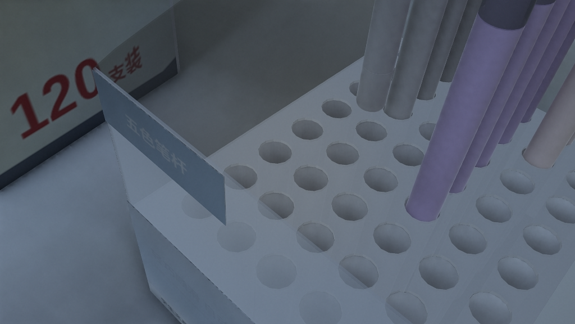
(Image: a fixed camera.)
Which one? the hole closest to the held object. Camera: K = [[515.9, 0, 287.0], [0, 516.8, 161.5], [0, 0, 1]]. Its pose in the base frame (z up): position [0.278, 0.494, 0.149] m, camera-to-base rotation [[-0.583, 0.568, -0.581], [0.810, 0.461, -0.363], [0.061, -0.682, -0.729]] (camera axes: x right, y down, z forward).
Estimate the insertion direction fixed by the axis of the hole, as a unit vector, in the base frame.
[0.00, 0.00, -1.00]

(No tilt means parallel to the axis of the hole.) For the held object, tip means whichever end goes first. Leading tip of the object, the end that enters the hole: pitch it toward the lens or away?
Away

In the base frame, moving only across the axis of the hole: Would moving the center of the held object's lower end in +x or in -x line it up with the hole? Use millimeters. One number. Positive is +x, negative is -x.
-1.2

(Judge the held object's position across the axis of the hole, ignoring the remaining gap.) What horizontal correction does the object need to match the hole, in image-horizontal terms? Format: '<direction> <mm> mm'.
right 2.2 mm

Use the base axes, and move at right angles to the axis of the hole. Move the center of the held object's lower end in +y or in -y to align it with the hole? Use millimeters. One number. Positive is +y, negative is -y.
1.9

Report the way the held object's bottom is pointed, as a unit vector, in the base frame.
[0.05, 0.03, -1.00]

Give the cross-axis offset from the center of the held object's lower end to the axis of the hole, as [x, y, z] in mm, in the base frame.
[-1.2, 1.9, 0.0]
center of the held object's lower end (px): (369, 104)
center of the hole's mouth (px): (371, 129)
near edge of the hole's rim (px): (369, 140)
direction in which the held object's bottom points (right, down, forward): [-0.07, 0.72, 0.69]
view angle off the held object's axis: 54°
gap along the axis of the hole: 9.6 mm
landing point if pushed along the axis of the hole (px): (364, 129)
